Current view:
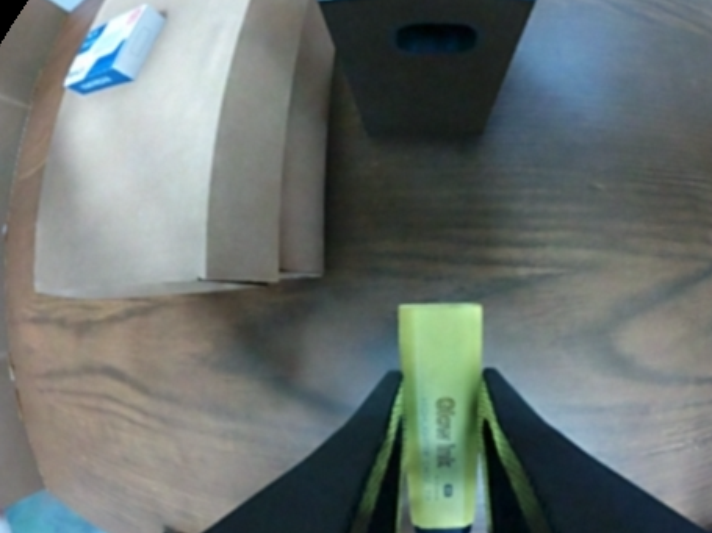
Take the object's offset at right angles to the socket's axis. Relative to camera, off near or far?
Far
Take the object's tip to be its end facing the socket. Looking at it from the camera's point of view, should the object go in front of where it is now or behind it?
front
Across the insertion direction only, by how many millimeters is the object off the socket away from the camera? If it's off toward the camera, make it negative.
+8 mm
